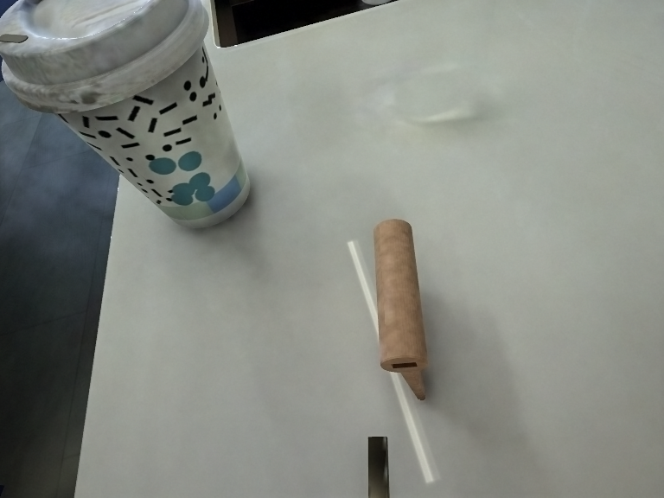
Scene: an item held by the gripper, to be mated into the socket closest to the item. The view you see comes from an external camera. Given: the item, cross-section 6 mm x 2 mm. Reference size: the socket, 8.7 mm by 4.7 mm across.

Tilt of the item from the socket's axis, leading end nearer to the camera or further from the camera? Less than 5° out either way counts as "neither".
neither
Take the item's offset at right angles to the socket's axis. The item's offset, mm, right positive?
-10 mm
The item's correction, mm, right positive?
10 mm
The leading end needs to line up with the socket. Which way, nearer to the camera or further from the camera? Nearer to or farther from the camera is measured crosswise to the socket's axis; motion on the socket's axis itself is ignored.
Further
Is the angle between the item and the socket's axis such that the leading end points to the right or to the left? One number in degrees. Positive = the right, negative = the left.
1.3
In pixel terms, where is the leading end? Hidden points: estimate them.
[377, 437]
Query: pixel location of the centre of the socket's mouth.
[404, 365]
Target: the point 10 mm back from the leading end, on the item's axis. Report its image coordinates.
[378, 473]
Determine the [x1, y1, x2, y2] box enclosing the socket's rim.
[390, 362, 417, 368]
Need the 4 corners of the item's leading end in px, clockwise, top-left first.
[367, 436], [386, 436], [387, 437], [369, 438]
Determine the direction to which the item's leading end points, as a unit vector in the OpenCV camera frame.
[0.05, -0.80, 0.60]
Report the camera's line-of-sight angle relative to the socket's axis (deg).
71.9°
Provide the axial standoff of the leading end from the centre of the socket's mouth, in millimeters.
24 mm
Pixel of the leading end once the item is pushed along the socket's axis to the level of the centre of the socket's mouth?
[374, 363]
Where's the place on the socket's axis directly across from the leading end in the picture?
[410, 438]
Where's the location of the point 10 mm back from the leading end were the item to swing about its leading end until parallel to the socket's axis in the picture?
[379, 473]
